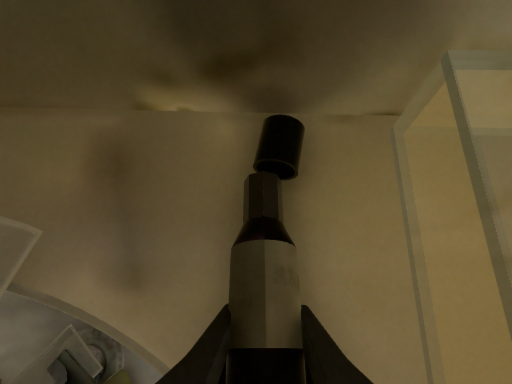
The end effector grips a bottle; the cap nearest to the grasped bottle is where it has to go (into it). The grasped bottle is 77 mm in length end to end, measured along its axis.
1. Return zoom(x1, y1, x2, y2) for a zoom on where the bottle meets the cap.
zoom(140, 90, 380, 330)
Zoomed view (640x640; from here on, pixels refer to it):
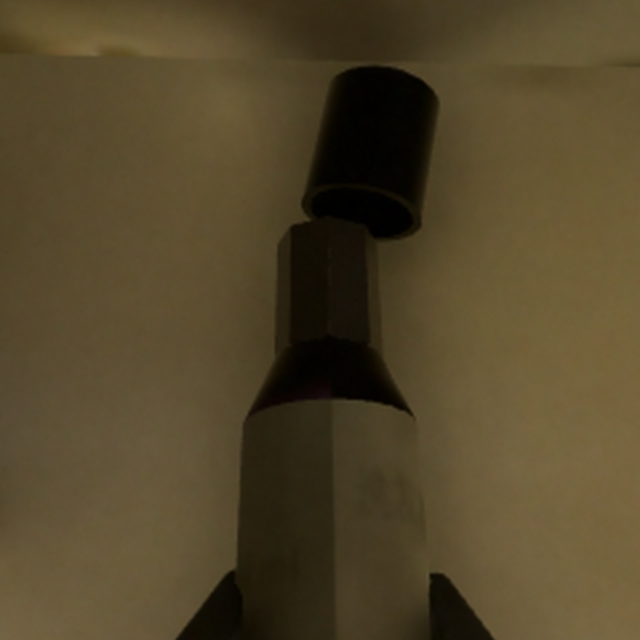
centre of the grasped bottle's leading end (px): (327, 244)
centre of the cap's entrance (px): (360, 214)
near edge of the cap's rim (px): (366, 189)
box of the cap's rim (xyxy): [310, 187, 413, 237]
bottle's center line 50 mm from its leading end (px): (331, 561)
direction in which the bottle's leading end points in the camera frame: [0.00, -0.86, 0.51]
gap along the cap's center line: 7.5 mm
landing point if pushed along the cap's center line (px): (335, 204)
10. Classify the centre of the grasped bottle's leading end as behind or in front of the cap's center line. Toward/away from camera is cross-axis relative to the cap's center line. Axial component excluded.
in front
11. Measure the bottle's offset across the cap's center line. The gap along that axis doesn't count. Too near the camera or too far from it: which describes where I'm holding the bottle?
Too near the camera.
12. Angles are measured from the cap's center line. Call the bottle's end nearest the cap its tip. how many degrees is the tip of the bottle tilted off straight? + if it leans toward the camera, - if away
-9°
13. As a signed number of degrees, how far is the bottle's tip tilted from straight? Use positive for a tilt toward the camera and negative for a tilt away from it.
-9°
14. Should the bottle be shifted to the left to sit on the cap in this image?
No
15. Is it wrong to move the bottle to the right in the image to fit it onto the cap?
No
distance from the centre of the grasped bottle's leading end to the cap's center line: 4.9 mm
